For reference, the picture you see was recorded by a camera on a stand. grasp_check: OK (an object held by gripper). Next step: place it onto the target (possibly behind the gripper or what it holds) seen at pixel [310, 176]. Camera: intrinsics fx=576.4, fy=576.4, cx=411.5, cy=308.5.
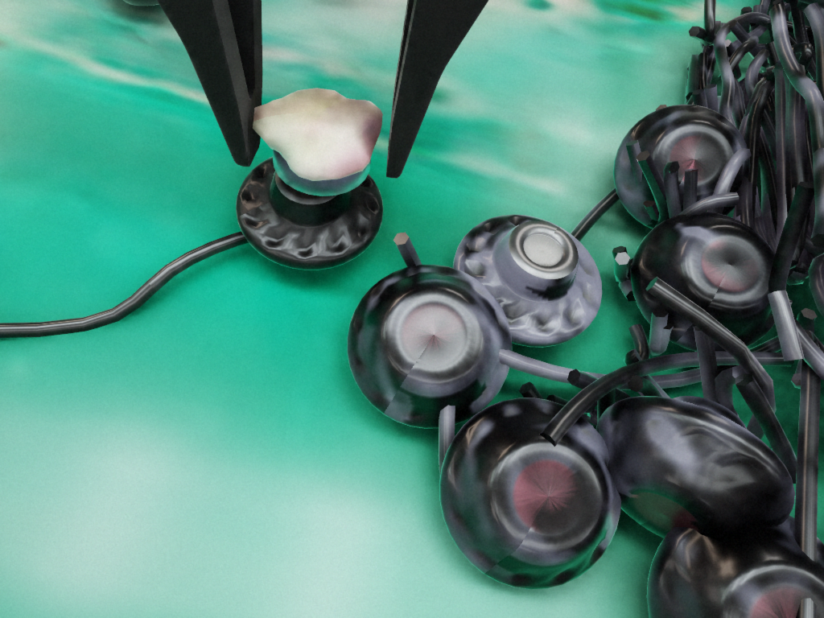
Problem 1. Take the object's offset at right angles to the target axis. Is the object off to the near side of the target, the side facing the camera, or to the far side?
far
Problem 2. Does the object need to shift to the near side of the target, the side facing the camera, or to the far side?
near
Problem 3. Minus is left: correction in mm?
-3.2 mm
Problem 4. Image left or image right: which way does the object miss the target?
Image right
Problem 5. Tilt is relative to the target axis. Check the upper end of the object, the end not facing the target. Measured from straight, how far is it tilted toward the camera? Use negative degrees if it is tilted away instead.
-3°
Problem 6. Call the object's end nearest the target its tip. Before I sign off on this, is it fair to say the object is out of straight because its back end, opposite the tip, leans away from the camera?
Yes
